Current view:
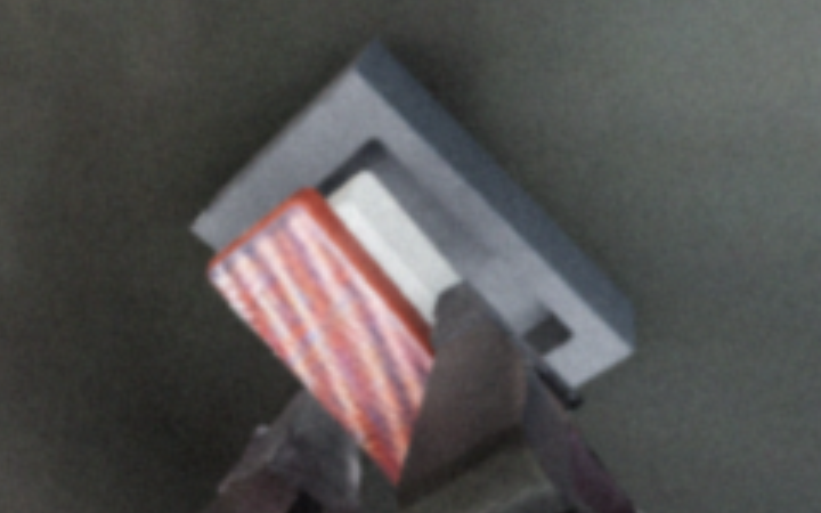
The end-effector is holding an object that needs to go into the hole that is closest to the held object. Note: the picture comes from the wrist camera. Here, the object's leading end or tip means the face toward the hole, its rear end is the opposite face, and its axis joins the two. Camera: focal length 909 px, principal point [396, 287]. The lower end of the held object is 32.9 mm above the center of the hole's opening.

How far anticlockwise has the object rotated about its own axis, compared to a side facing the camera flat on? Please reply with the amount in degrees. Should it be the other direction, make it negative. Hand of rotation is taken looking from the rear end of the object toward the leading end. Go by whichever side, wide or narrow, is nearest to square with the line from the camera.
-33.8
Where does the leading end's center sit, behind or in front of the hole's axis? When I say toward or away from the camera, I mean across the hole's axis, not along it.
In front
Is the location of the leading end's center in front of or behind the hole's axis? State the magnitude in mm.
In front, 8.1 mm
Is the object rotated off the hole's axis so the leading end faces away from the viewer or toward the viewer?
Away
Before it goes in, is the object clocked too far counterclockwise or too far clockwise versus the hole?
clockwise
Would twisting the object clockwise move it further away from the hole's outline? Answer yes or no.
Yes
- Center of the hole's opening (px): [426, 279]
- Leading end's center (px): [413, 331]
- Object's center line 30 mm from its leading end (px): [388, 404]
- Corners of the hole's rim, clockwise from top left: [276, 223], [374, 134], [577, 335], [471, 402]
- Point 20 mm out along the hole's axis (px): [411, 324]
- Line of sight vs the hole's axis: 34.2°
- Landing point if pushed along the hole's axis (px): [438, 254]
